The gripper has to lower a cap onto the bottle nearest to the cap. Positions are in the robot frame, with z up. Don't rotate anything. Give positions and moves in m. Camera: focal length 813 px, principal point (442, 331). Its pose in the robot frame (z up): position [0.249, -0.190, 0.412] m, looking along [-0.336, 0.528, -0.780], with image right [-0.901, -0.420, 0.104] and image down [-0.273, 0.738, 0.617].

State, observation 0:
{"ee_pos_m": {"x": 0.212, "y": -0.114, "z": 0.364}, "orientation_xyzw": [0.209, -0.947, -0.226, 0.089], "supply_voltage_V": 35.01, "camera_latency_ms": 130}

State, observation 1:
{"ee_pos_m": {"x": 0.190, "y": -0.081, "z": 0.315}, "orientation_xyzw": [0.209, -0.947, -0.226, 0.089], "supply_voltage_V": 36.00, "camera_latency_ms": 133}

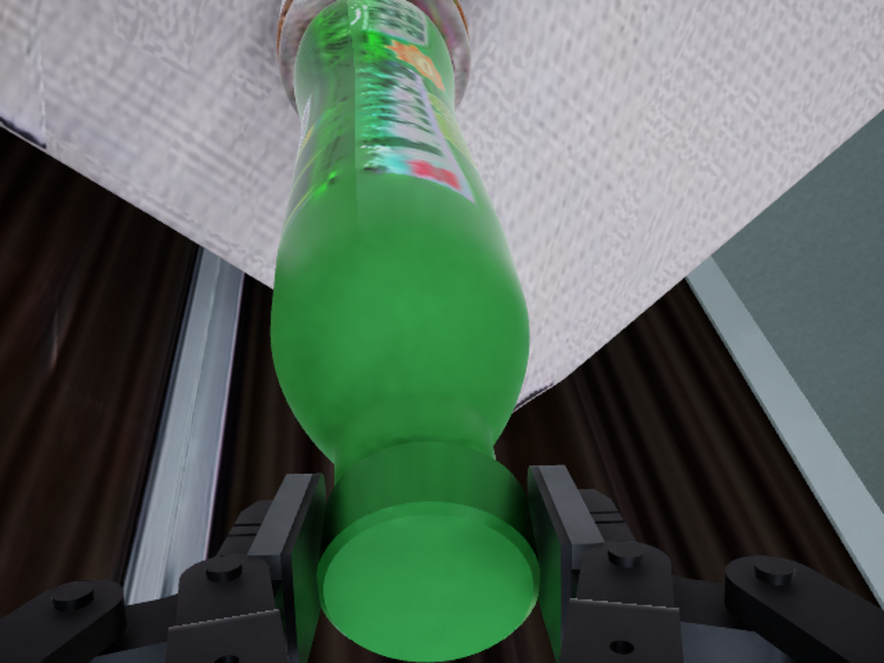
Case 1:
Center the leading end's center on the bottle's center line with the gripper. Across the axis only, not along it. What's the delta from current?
{"x": 0.000, "y": 0.002, "z": 0.000}
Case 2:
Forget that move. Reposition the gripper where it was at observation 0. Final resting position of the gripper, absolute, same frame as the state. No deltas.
{"x": 0.212, "y": -0.114, "z": 0.364}
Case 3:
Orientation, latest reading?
[0.209, -0.947, -0.226, 0.089]
